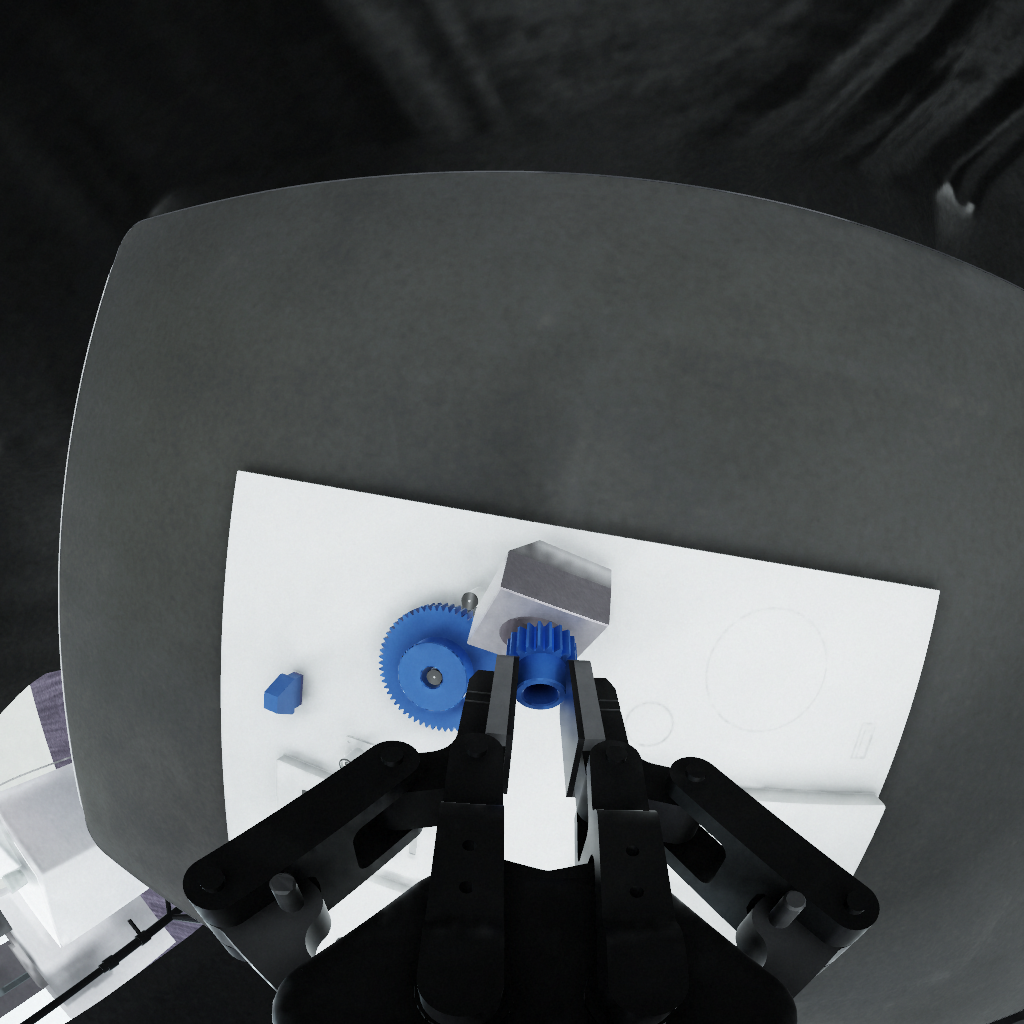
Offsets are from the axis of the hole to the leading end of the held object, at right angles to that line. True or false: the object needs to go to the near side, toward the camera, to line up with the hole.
False
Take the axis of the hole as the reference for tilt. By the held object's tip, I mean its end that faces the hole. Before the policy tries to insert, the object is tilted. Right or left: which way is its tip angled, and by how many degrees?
Left, 6 degrees
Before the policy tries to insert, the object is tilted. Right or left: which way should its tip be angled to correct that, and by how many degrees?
Right, 6 degrees
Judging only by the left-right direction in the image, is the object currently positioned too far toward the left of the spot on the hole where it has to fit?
No
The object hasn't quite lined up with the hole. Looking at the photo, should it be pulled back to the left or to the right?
It should be pulled back to the left.
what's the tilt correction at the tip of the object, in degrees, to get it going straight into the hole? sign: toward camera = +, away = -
+11°
